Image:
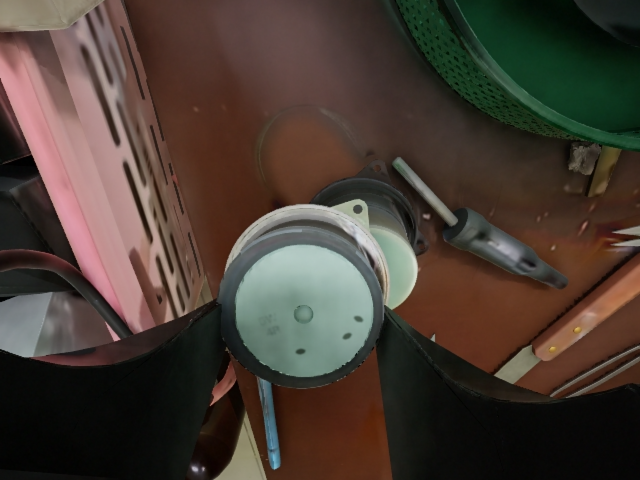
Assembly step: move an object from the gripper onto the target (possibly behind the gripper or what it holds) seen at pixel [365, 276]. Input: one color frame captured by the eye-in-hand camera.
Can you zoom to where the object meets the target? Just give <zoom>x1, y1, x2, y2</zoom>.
<zoom>130, 130, 460, 460</zoom>
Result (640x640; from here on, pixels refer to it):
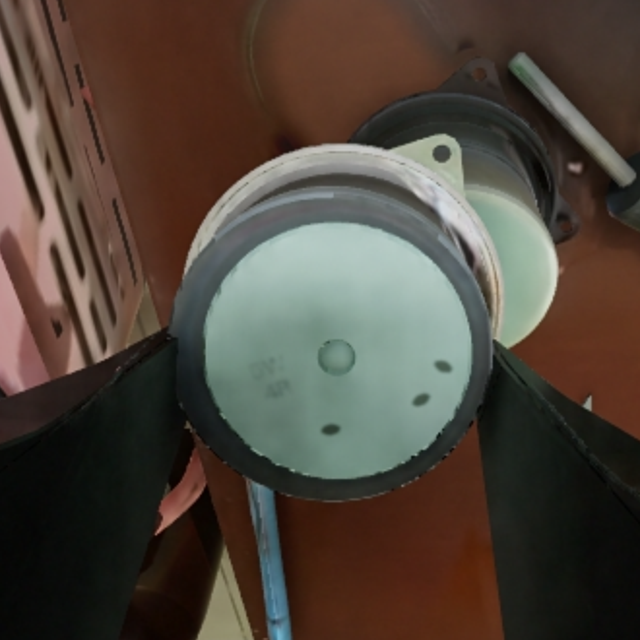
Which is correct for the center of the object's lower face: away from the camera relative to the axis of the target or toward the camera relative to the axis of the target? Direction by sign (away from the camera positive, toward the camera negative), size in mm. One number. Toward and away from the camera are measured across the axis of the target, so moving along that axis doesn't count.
-8.4
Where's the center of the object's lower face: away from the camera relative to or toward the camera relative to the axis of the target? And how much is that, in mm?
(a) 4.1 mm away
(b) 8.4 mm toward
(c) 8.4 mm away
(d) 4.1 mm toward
b
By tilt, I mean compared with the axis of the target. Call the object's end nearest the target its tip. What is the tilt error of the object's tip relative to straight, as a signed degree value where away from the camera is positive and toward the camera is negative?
+14°
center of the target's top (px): x=455, y=283
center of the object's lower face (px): x=344, y=300
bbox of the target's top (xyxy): [356, 192, 557, 365]
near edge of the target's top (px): x=457, y=190
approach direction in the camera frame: [0.03, -0.42, 0.91]
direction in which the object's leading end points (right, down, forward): [0.01, -0.18, 0.98]
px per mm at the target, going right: 3.7
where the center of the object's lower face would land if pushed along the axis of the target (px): x=349, y=258
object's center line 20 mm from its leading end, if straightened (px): x=337, y=350
